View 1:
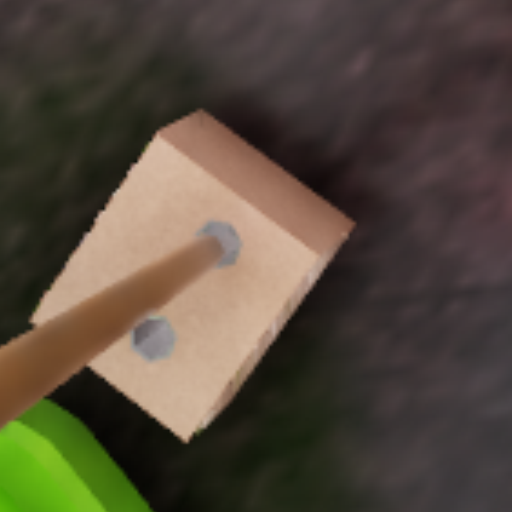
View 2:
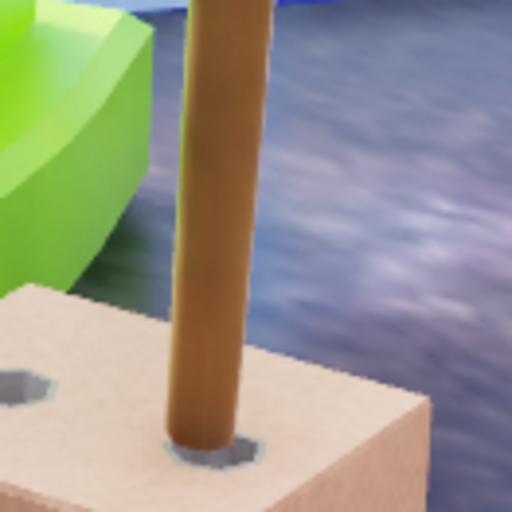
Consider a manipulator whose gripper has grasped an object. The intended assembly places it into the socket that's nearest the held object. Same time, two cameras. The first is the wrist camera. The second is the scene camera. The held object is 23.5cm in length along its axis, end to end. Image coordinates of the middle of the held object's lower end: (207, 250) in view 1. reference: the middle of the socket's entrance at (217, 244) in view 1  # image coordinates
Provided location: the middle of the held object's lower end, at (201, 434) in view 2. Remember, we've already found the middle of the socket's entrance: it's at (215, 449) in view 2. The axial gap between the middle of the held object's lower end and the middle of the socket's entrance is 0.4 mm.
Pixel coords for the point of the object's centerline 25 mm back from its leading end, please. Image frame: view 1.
(162, 279)

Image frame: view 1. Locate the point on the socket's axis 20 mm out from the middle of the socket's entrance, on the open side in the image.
(178, 273)

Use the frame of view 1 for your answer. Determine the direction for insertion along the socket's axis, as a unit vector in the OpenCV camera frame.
[0.29, -0.04, 0.95]

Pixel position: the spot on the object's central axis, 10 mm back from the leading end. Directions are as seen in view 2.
(211, 290)

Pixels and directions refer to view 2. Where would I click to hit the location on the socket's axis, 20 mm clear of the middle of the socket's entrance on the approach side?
(222, 147)

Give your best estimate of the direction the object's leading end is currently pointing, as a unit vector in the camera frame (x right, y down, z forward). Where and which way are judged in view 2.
[-0.13, 0.84, 0.53]

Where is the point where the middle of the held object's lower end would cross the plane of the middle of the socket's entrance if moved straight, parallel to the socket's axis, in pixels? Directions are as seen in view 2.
(201, 440)

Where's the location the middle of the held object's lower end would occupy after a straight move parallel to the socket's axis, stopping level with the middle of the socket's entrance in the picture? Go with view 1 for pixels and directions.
(207, 250)

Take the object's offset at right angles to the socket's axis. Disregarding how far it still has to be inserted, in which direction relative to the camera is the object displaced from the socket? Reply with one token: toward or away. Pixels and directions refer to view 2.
away

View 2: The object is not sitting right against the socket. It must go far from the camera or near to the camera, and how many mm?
Near to the camera, by 1.3 mm.

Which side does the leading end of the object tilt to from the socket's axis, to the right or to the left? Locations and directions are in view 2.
left

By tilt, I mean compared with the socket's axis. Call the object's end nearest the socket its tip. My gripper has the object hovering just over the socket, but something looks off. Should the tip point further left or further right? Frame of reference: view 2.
Further right.

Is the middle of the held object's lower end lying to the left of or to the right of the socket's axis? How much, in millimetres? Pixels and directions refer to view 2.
0.9 mm left

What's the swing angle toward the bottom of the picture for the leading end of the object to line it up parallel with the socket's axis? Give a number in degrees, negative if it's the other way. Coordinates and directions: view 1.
-3

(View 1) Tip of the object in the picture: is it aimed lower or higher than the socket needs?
lower
